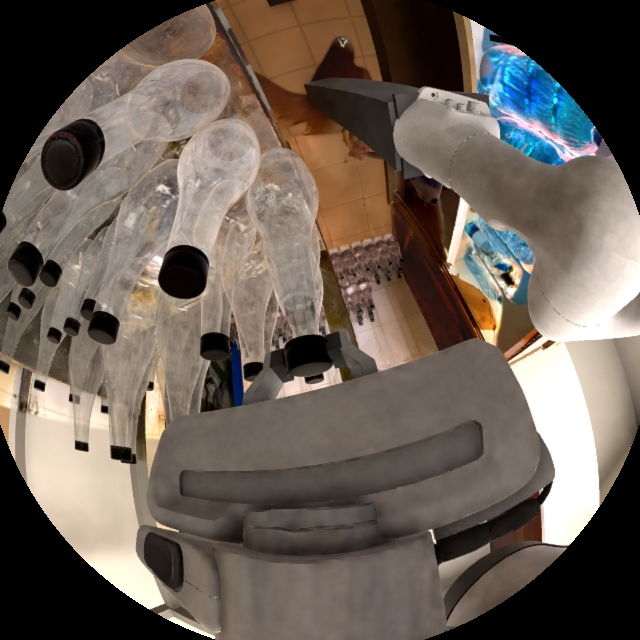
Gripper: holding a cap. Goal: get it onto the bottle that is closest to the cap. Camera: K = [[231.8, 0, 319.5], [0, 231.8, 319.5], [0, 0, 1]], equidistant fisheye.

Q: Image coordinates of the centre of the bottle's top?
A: [301, 318]
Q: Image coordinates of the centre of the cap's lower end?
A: [306, 345]
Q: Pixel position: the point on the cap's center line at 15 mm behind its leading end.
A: [310, 366]
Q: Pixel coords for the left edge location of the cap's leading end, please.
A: [283, 349]
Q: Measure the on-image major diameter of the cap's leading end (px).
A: 45 px
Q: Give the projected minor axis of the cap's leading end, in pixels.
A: 19 px
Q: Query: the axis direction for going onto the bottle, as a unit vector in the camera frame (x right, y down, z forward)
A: [-0.19, -0.85, 0.49]
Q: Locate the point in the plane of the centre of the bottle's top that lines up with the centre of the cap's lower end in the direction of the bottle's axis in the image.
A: [299, 309]
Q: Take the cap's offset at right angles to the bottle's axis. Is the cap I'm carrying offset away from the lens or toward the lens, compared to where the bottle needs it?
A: It's offset toward the lens.
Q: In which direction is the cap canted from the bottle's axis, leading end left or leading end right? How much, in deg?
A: 0°
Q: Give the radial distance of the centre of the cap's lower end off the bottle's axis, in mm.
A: 11.9 mm
